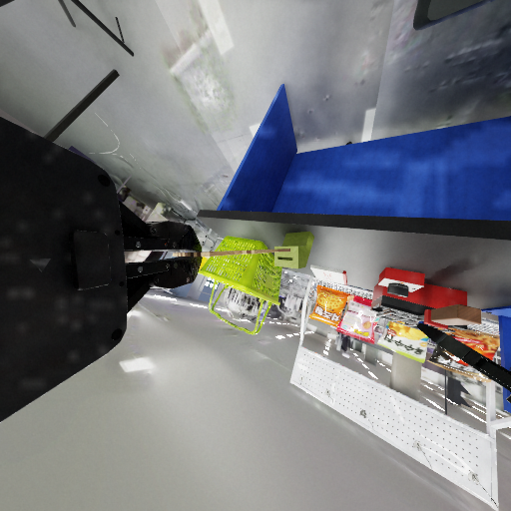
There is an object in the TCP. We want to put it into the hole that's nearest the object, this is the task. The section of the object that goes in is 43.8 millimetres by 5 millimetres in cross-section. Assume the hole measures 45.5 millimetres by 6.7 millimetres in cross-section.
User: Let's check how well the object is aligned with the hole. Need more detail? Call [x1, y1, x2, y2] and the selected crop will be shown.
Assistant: [190, 170, 300, 280]
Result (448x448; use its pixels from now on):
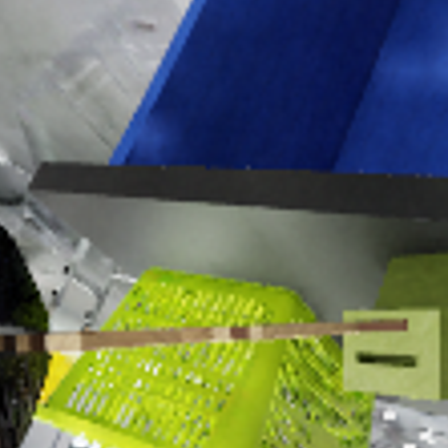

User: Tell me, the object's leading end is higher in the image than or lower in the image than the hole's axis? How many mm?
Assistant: Can't tell exactly from this view: probably between 26.0 mm higher and 15.0 mm higher. I'd look again from closer, or from another side.

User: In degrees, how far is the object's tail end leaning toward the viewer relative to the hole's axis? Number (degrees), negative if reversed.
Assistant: 1.9

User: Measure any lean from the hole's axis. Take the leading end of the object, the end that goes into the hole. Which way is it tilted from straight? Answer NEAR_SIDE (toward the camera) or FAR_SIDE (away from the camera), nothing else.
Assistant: FAR_SIDE

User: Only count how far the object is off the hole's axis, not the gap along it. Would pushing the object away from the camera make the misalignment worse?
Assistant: No

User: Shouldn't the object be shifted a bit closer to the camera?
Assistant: No

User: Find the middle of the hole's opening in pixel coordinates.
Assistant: (385,359)

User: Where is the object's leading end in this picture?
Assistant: (354,325)

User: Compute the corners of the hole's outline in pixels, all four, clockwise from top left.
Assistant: (356,352), (417,356), (417,367), (356,363)

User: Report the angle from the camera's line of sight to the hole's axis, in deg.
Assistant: 38.4

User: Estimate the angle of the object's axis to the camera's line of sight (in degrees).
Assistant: 39.0

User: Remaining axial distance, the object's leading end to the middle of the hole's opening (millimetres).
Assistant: Hard to tell at this size: roughly 6 to 44 mm. A closer look would help.

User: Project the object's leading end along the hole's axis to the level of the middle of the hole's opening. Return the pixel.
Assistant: (396,323)
